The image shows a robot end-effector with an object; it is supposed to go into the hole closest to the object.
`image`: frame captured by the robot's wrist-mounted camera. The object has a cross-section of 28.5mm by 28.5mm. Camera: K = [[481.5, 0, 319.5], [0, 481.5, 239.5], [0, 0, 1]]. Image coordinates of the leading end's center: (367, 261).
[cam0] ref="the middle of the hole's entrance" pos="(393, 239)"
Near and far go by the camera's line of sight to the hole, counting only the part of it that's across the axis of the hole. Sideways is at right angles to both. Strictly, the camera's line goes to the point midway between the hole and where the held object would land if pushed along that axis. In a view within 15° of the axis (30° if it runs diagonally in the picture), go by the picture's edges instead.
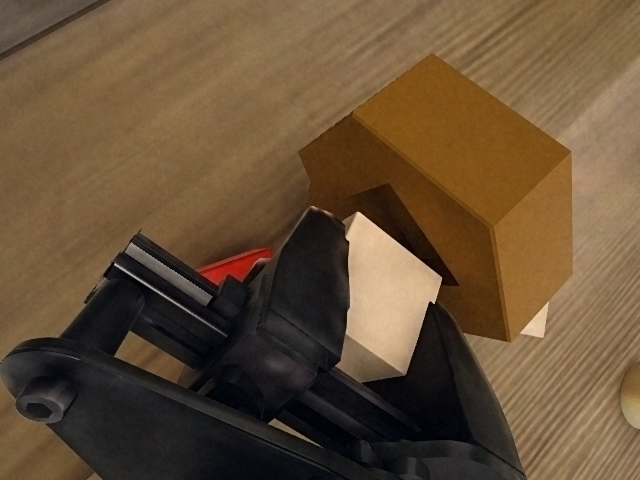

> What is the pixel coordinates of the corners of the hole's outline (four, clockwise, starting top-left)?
(337, 200), (388, 182), (460, 286), (396, 282)

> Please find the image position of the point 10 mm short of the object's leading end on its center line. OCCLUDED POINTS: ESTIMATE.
(355, 291)

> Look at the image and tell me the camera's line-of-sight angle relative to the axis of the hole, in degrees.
66°

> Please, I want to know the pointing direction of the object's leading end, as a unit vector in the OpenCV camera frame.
[0.38, -0.75, 0.54]

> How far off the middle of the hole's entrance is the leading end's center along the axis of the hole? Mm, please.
9.8 mm

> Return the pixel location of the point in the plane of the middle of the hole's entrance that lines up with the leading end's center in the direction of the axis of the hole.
(392, 239)

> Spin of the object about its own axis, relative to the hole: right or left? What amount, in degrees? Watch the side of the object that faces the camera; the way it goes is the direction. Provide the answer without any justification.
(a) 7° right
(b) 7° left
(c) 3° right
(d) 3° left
d

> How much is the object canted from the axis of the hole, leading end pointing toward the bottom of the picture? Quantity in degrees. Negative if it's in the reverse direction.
-21

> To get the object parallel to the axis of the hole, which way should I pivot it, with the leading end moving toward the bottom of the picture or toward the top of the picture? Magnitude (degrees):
Down, 21°

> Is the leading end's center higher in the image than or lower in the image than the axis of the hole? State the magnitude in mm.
Higher, 0.1 mm

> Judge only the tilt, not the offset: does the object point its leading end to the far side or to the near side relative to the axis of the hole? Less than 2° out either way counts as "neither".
Far side

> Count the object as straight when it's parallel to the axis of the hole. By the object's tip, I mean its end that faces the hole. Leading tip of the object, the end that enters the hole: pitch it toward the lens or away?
Toward the lens

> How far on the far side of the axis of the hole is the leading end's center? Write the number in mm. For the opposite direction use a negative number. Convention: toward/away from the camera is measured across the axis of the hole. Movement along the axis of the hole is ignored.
0.1
